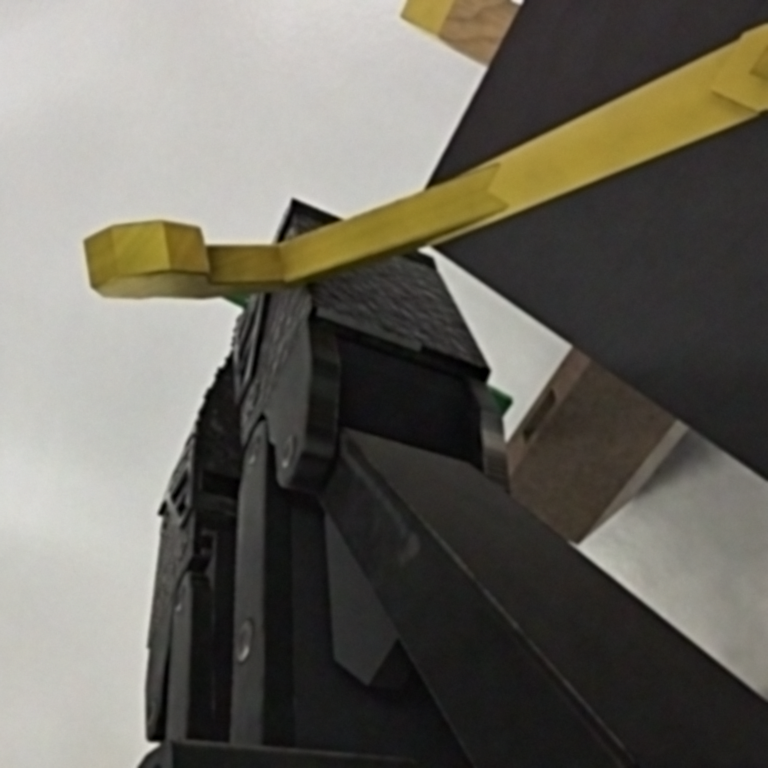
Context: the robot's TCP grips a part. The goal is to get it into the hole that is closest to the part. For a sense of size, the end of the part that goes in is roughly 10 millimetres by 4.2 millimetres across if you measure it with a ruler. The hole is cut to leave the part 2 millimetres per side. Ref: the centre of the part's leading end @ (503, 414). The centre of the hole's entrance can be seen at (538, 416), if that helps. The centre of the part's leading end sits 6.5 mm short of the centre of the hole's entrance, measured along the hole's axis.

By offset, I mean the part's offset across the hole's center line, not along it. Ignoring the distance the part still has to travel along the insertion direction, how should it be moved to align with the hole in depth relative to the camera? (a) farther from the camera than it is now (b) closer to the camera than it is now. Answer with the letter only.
b
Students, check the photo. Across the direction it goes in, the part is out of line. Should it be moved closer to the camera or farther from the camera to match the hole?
Closer
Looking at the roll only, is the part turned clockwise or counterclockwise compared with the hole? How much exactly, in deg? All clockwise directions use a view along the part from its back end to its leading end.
Clockwise, 5 degrees
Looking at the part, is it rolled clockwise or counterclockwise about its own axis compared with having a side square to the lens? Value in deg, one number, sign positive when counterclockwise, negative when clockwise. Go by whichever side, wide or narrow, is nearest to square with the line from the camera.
-24
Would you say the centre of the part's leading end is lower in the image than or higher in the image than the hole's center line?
Lower
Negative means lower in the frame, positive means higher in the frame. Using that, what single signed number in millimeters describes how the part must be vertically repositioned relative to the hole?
+4 mm
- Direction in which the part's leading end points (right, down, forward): [0.89, 0.45, 0.09]
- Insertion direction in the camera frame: [0.88, 0.47, 0.09]
